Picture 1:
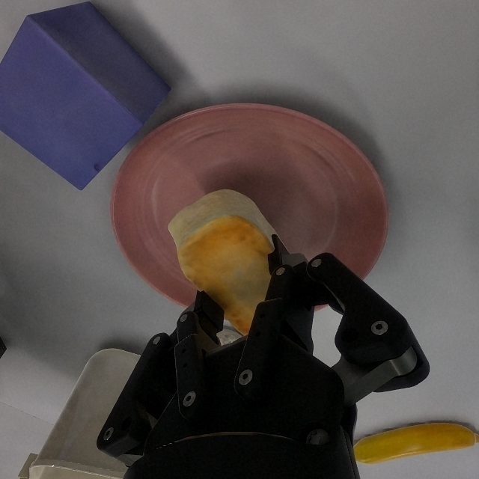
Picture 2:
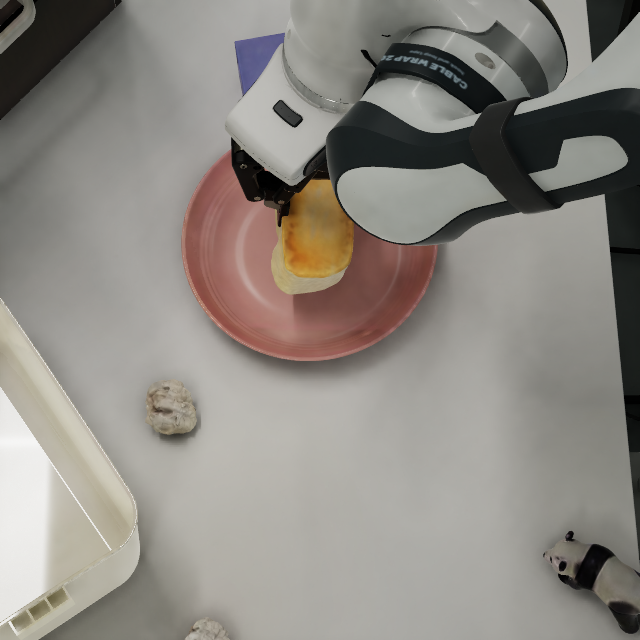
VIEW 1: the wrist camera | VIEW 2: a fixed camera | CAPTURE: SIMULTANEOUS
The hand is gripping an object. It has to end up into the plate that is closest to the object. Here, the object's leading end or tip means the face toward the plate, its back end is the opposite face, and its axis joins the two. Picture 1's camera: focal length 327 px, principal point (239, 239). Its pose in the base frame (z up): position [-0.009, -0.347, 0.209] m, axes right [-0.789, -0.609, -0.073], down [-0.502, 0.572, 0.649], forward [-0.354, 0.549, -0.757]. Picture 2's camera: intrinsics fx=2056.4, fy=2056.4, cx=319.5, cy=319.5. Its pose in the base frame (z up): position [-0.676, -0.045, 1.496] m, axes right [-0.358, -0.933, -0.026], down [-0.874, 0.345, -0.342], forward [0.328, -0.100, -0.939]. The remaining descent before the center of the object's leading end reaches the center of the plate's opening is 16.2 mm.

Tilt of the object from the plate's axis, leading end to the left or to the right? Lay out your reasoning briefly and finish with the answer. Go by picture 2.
Leading end at (308, 229)
30 mm back along its center line: (314, 214)
If it were straight, that would be at (307, 214)
The difference has a component of 6.7 px to the right
At about 1.33 px/mm, that's 6.7 / 1.33 = 5.0 mm
Its back end leans asin(5.0 / 30) = 10° that way, so its leading end points to the left
So: Left
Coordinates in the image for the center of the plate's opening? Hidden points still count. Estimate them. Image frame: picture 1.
(245, 242)
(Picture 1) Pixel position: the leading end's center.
(243, 256)
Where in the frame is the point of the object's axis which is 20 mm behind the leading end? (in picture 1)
(246, 275)
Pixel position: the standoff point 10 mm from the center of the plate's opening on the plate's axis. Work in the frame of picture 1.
(244, 251)
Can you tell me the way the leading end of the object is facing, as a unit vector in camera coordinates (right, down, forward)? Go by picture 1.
[-0.07, -0.57, 0.82]
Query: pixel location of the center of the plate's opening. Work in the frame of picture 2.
(309, 239)
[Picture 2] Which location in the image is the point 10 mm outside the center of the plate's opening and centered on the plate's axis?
(308, 234)
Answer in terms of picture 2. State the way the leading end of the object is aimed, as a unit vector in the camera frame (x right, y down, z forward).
[-0.14, 0.35, 0.93]
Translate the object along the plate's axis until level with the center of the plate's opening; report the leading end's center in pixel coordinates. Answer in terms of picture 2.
(309, 237)
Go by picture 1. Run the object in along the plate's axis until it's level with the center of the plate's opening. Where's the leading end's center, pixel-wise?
(245, 241)
